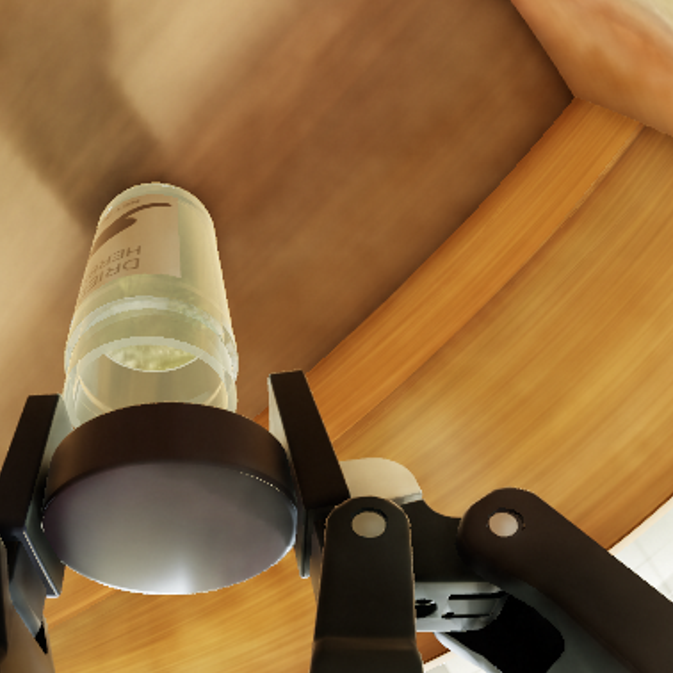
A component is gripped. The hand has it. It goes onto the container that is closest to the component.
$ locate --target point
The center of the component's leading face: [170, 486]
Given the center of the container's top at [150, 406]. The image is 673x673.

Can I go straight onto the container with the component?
Not yet. Move the component 3.8 mm left and 3.1 mm to the far side. Then slide it straight on.
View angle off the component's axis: 53 degrees
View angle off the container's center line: 44 degrees
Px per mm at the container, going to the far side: 3.2
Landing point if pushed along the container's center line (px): [167, 396]
